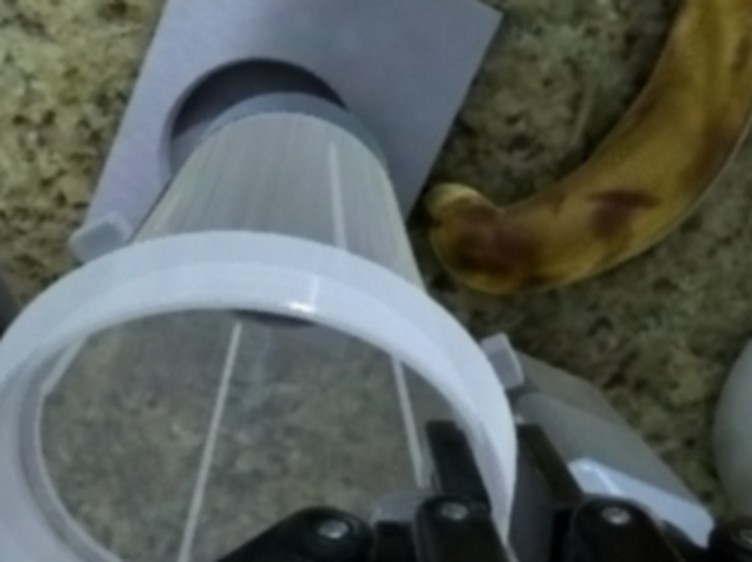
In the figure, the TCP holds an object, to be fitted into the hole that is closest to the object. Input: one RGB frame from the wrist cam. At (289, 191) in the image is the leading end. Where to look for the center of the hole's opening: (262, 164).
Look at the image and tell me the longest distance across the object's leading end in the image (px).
202 px

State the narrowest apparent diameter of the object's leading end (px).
186 px

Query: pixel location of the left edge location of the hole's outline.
(158, 164)

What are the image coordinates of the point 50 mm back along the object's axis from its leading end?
(280, 255)

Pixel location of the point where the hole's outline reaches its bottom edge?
(264, 265)

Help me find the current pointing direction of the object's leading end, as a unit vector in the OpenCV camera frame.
[0.00, -0.50, 0.87]

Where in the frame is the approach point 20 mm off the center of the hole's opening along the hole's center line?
(259, 169)

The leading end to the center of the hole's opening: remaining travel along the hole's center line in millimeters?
Hard to tell from nearly end-on: about 0 to 23 mm. A side view would help.

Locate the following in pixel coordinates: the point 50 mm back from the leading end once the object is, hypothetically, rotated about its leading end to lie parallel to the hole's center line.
(285, 211)

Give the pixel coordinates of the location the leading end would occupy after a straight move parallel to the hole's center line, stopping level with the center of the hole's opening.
(290, 185)

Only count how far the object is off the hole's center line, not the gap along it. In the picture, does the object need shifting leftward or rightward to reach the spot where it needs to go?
It needs shifting leftward.

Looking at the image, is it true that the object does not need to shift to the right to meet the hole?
Yes

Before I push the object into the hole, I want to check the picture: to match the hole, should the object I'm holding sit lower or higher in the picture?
higher

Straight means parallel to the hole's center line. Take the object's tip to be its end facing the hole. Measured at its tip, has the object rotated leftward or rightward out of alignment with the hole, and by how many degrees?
Rightward, 2°

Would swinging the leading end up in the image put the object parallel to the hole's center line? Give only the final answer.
No

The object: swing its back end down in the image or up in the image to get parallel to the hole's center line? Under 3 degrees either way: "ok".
Up
